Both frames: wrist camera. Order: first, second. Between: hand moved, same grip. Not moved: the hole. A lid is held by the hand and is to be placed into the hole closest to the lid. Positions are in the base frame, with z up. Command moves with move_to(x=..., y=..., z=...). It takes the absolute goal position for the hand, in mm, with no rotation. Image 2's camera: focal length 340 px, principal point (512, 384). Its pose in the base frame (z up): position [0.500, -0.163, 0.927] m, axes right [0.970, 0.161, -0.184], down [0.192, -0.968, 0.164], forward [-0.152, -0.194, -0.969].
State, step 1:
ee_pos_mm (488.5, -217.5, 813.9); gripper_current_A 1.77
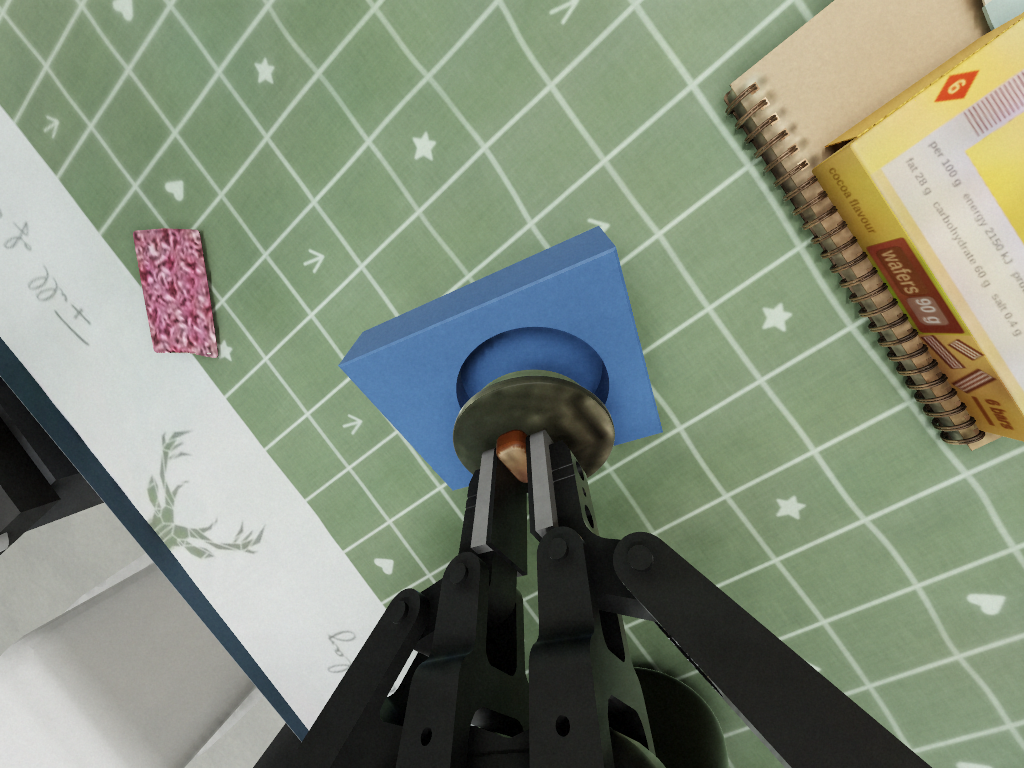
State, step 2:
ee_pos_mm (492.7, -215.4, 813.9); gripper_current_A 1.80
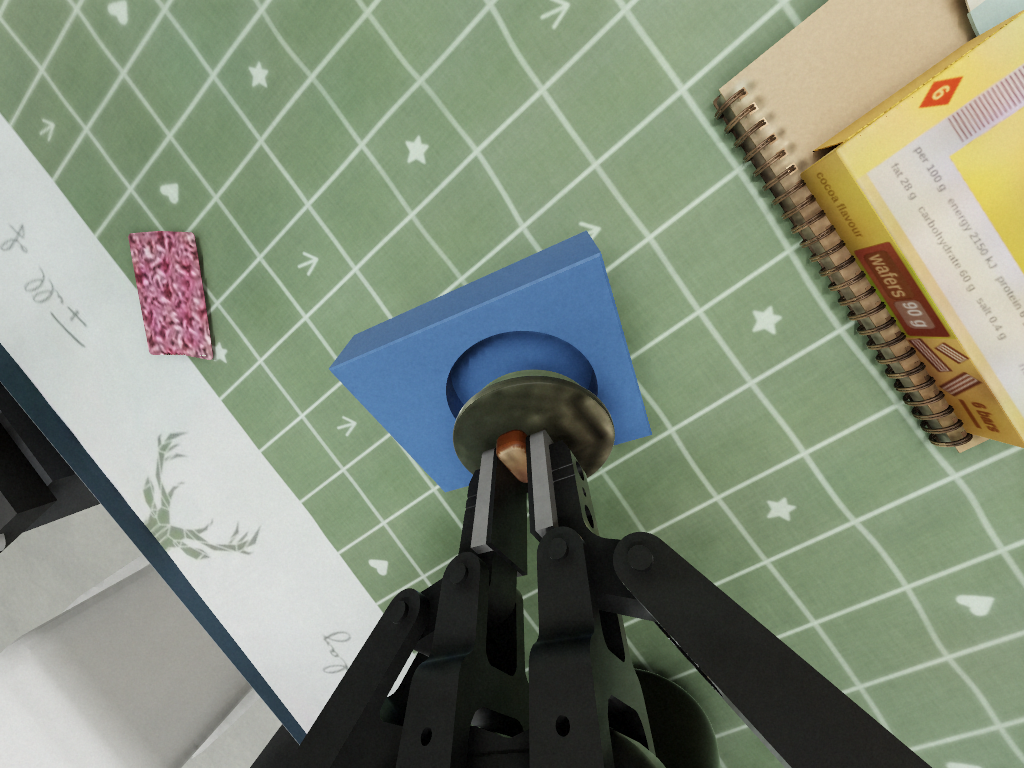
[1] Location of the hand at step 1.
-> (488.5, -217.5, 813.9)
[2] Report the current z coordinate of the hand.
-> 813.9 mm
